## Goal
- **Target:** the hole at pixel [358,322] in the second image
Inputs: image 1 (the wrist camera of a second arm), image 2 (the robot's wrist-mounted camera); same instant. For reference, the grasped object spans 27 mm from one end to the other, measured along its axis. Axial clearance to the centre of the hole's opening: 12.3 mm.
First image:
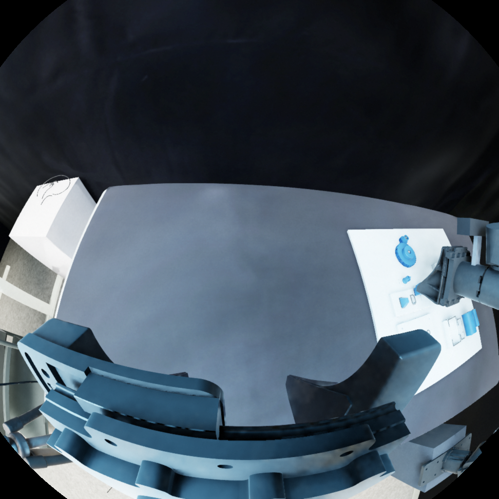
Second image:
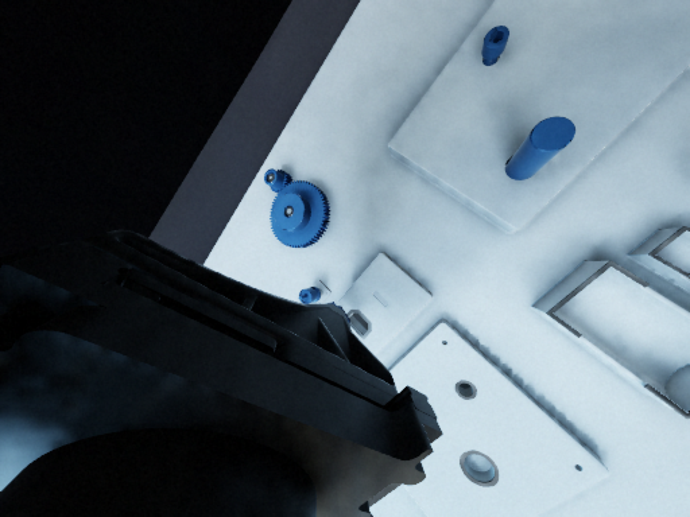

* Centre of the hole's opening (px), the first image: (413, 299)
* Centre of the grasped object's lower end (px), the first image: (415, 292)
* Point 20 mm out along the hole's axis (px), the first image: (419, 296)
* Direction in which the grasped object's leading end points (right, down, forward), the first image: [-0.06, 0.54, 0.84]
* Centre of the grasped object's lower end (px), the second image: (342, 315)
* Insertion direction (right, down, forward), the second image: [0.39, 0.02, 0.92]
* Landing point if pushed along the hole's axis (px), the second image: (348, 312)
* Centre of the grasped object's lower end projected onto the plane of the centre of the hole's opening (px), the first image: (411, 294)

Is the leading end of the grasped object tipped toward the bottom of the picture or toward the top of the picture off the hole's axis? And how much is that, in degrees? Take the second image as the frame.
Unclear from this view: probably between 6 degrees up and 30 degrees down. I'd look again from closer, or from another side.

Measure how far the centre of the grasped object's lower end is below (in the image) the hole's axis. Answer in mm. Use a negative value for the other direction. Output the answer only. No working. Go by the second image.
-7.5

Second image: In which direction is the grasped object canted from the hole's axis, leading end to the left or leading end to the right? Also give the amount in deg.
Unclear from this view: probably between 18 degrees left and 19 degrees right. I'd look again from closer, or from another side.
